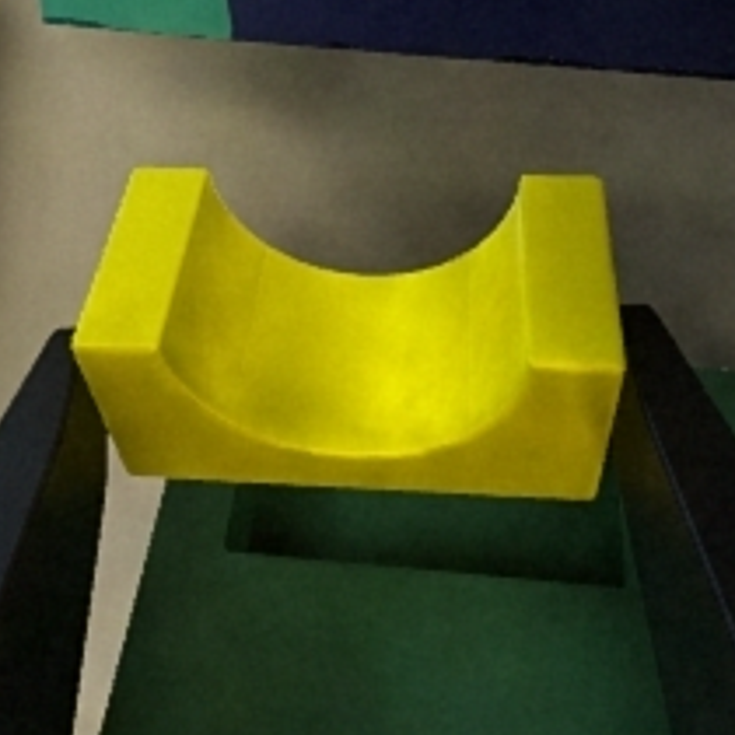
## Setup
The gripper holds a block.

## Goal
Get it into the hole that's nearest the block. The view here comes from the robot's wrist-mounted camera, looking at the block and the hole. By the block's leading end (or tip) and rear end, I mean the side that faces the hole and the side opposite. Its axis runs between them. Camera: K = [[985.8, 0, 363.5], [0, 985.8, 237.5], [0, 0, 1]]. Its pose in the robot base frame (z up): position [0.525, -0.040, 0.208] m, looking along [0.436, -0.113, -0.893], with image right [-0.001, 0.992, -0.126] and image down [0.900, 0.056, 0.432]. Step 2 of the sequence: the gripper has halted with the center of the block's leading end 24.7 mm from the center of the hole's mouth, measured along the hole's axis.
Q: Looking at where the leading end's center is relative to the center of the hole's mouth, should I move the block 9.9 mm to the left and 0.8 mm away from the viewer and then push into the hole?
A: Not yet. That move goes the wrong way. Tilt the block's rear end 3° toward the viewer, pivoting on its leading end. Move the block 9.9 mm to the right and 0.8 mm away from the viewer. Then slide it straight in.
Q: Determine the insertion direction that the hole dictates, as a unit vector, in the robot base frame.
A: [0.91, 0.00, -0.40]
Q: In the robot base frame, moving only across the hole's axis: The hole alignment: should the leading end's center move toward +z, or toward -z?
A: -z
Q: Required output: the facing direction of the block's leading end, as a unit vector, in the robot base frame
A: [0.94, 0.01, -0.35]
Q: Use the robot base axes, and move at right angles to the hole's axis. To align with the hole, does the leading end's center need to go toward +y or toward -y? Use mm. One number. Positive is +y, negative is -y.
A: 9.7
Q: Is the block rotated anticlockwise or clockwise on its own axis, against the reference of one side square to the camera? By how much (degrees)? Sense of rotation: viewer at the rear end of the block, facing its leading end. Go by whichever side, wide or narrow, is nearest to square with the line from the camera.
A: 9° clockwise
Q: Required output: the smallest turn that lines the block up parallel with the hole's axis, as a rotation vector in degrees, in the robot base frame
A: [0, 3, -1]
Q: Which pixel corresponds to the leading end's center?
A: (365, 394)
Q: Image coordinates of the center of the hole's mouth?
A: (436, 471)
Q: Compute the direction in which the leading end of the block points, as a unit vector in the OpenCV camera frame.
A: [0.05, 0.69, 0.72]
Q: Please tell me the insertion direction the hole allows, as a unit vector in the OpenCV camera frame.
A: [0.05, 0.65, 0.76]
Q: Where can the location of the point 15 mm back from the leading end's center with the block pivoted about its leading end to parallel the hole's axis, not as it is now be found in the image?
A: (359, 331)
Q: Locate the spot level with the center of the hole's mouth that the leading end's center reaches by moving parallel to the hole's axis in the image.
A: (372, 478)
